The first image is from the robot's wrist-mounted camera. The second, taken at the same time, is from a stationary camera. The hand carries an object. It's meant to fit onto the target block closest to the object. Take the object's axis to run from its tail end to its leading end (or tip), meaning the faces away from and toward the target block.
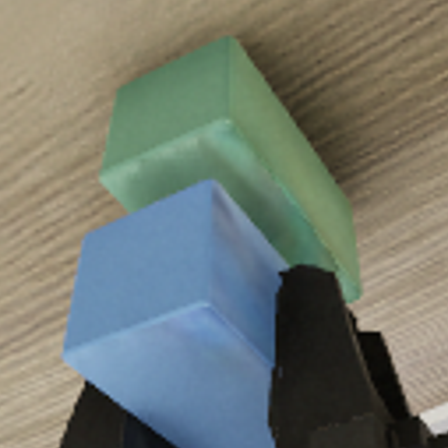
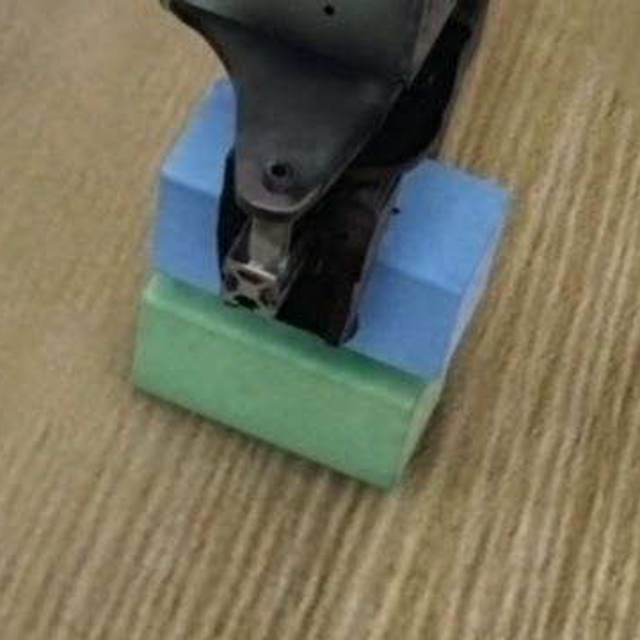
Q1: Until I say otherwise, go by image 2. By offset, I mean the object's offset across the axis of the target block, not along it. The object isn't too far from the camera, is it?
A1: No, it isn't.
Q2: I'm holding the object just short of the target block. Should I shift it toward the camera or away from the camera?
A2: I should shift it away from the camera.
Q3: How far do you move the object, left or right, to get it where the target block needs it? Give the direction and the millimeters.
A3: 2 mm left
